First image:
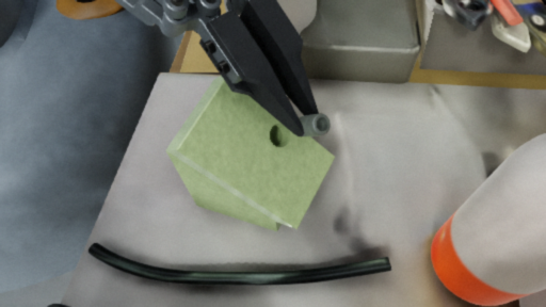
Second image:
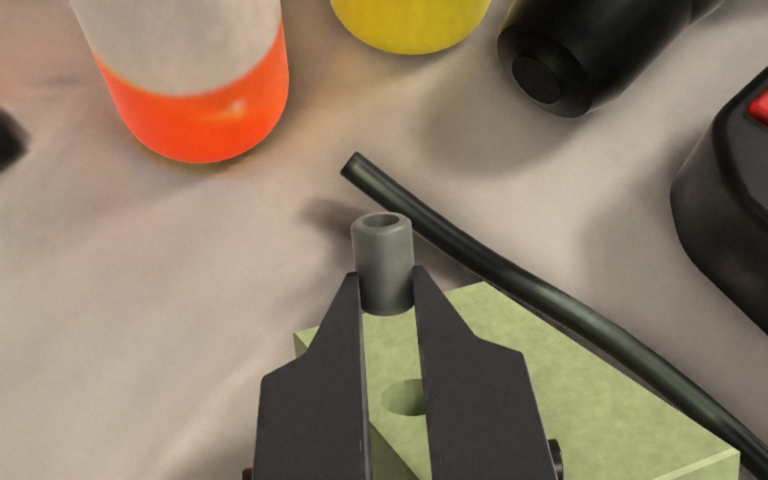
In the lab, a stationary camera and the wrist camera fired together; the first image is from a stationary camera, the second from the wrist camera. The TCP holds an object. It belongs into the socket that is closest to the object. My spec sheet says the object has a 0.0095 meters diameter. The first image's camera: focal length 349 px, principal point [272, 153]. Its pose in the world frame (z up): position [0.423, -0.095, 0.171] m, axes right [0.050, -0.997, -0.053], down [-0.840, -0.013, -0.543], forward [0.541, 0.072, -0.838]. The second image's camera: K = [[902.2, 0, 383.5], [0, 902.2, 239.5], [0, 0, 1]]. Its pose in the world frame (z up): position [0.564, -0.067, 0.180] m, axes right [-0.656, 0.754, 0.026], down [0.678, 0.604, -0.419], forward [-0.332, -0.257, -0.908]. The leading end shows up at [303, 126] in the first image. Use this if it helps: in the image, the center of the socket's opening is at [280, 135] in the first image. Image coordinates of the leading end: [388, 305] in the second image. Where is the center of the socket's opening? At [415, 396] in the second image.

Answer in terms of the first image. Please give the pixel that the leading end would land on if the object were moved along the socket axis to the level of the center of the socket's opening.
[283, 128]
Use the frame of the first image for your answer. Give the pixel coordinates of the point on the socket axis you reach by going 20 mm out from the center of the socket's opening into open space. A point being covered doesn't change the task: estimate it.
[301, 133]
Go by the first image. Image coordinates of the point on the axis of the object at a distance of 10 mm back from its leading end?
[315, 125]
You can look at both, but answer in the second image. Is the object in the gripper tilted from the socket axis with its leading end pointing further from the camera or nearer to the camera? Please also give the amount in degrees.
nearer, 1 deg
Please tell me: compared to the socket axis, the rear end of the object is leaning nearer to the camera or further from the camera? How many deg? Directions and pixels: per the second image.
further, 1 deg
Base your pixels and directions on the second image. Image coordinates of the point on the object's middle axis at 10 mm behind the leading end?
[383, 248]
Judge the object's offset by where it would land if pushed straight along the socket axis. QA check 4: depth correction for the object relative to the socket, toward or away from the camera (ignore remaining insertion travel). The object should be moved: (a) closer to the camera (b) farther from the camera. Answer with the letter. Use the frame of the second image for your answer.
b
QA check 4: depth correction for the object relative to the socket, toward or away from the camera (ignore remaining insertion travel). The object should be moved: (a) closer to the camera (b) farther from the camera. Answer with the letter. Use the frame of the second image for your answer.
b
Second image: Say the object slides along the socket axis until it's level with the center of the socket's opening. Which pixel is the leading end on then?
[396, 403]
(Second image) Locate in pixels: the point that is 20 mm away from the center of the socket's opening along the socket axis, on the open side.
[407, 291]
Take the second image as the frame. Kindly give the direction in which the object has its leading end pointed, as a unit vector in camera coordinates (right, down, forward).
[0.08, 0.93, 0.35]
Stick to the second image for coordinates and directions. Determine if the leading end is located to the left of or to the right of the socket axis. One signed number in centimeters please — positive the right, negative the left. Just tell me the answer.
-0.3
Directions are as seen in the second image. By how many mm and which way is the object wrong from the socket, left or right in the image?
3 mm left
